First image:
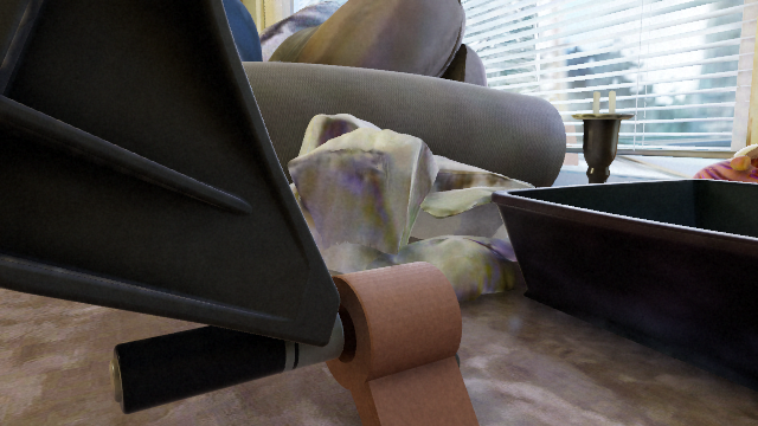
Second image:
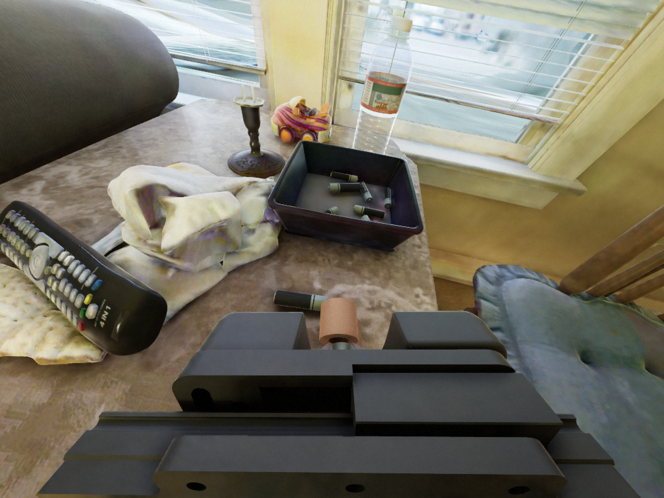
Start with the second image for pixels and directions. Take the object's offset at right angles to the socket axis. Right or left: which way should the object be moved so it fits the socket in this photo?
left

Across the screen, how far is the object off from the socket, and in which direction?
1.8 mm to the right

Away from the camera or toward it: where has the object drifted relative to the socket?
Toward it
